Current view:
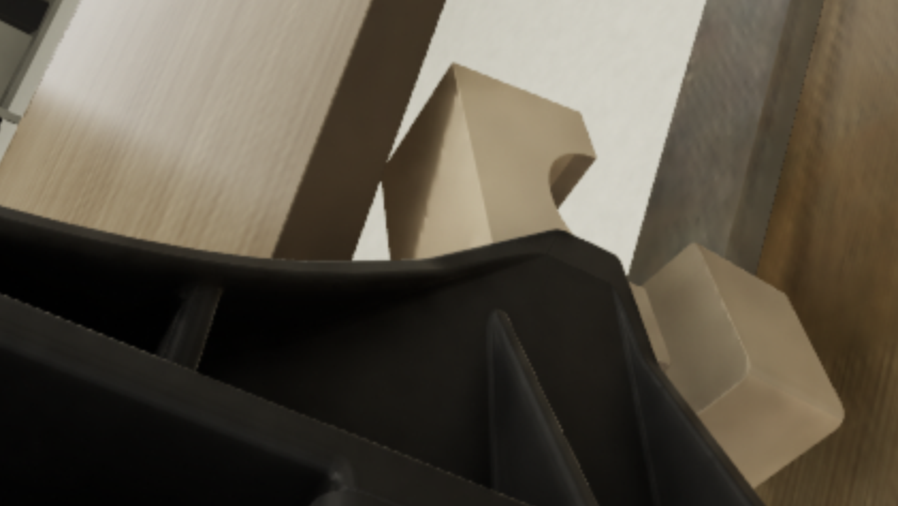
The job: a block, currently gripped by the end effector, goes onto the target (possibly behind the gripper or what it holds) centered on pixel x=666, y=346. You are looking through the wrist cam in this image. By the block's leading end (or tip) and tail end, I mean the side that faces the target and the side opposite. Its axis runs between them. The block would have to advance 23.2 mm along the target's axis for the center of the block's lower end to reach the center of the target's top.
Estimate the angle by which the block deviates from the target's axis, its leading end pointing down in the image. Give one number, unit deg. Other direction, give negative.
-8

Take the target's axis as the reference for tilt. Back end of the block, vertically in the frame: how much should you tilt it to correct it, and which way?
8°, up

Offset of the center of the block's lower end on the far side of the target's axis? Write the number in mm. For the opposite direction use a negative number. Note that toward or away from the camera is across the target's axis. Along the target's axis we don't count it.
4

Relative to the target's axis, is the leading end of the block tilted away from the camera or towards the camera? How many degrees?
Towards, 9 deg

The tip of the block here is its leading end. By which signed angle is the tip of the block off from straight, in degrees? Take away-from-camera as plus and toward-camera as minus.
-9°
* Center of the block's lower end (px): (575, 277)
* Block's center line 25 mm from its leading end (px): (453, 238)
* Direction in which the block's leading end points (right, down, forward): [0.86, 0.34, 0.38]
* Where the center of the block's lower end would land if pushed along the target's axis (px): (661, 321)
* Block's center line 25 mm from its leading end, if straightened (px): (471, 224)
